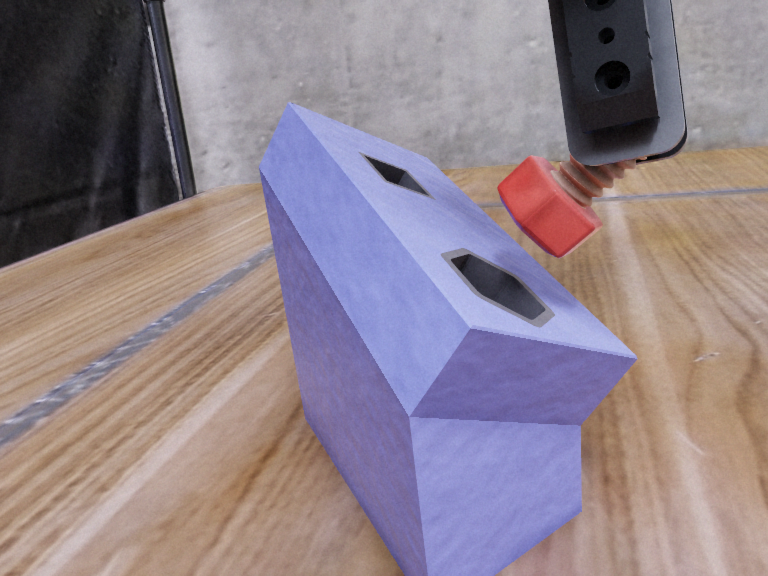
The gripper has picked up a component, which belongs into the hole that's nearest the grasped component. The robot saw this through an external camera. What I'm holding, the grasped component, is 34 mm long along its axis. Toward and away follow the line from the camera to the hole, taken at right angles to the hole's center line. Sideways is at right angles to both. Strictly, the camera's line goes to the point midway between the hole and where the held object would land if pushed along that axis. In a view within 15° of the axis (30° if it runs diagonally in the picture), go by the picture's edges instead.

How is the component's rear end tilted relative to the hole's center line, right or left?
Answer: right
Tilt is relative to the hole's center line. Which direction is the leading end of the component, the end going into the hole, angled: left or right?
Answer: left
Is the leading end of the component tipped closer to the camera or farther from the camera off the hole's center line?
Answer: farther
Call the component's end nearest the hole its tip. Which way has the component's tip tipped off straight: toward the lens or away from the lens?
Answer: Away from the lens, by 2.4°.
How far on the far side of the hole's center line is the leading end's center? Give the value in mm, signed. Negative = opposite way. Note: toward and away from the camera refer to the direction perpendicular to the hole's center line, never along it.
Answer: 8.5
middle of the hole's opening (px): (498, 284)
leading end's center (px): (529, 224)
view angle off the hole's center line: 73.2°
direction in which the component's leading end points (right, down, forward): [-0.65, 0.62, 0.45]
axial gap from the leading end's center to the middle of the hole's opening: 14.1 mm
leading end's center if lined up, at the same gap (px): (532, 235)
